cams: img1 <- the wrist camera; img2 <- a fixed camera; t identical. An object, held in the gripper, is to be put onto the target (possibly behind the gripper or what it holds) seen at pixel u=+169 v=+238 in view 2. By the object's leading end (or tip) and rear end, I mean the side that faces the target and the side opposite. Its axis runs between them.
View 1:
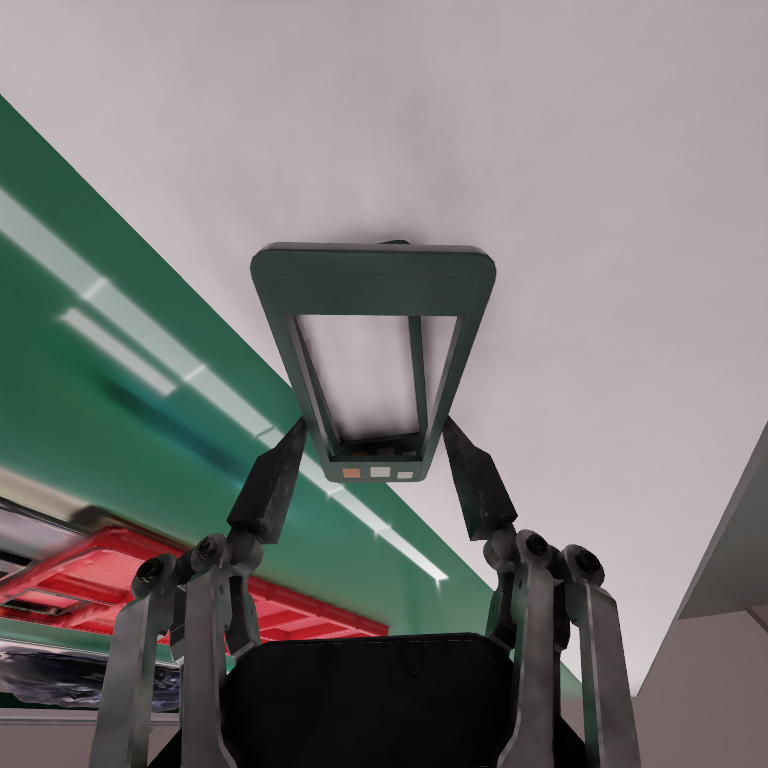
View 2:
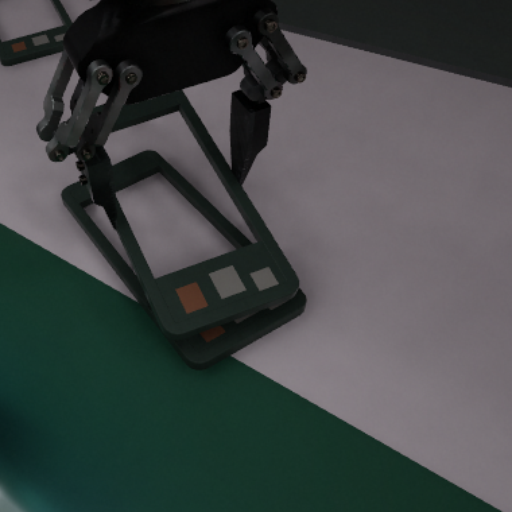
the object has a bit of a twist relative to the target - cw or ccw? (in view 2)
cw
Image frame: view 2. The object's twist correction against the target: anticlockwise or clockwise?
The twist correction is anticlockwise.
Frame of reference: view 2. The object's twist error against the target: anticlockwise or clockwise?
The twist error is clockwise.
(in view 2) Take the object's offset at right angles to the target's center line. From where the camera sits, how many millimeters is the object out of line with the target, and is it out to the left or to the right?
3 mm, to the right
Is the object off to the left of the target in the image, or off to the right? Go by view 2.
It's off to the right.
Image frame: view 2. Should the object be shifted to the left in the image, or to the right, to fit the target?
It should be shifted to the left.
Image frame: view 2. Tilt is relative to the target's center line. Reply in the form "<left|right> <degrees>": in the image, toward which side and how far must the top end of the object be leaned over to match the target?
left 4
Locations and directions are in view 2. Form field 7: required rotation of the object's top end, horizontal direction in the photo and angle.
Left, 4°
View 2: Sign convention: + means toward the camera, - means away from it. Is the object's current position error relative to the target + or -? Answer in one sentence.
The error is -.
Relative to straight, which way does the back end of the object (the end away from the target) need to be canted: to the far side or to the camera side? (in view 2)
Far side
